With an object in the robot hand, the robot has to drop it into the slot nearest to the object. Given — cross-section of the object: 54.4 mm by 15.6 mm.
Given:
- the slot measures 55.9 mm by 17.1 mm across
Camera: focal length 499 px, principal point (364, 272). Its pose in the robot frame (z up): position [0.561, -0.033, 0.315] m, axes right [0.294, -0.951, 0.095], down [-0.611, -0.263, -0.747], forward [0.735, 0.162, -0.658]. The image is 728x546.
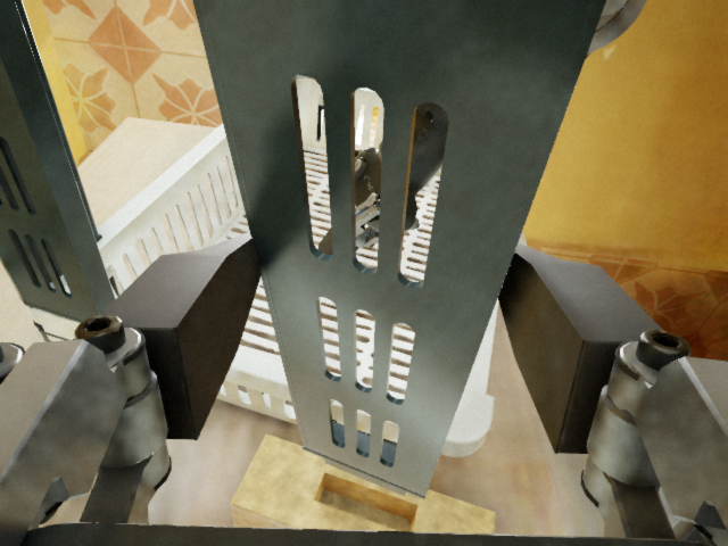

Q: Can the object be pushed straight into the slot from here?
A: No. Tilt the object's top 3° right and 11° to the far side, pivoting on its bottom. Twist it 4° counterclockwise, as seen from its top. Shift the object 2.5 mm right and 14.2 mm to the far side. Then guide it straight in.
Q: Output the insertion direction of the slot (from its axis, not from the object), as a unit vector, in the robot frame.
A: [0.00, 0.00, -1.00]
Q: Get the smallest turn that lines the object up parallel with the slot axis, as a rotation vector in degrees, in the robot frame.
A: [2, 11, 0]
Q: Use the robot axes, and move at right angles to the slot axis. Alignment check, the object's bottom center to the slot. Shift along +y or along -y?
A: -y
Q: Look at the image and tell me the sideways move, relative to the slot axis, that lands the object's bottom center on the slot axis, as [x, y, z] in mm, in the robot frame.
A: [14.4, -1.3, 0.0]
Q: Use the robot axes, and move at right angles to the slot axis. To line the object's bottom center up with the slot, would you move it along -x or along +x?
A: +x
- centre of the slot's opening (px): (366, 502)
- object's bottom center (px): (368, 470)
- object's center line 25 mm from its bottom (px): (368, 450)
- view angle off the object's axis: 17°
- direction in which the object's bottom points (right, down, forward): [-0.01, 0.63, 0.78]
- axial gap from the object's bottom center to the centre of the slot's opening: 63.2 mm
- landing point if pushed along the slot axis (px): (356, 527)
